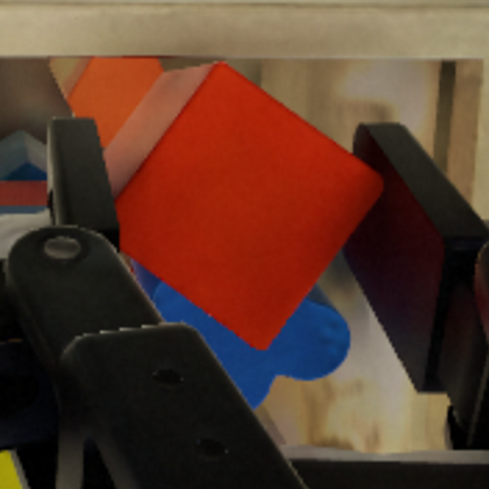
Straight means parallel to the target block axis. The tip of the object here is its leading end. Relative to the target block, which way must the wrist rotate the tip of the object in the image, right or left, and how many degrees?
Left, 2.5 degrees

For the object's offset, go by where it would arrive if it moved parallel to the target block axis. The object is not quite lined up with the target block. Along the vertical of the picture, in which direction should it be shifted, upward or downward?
Upward

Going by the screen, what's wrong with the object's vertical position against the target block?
It's low

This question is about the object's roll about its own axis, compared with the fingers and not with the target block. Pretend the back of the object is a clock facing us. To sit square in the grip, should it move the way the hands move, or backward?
It should move backward, 35.4°.

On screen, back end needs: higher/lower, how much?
Lower, 11.3°
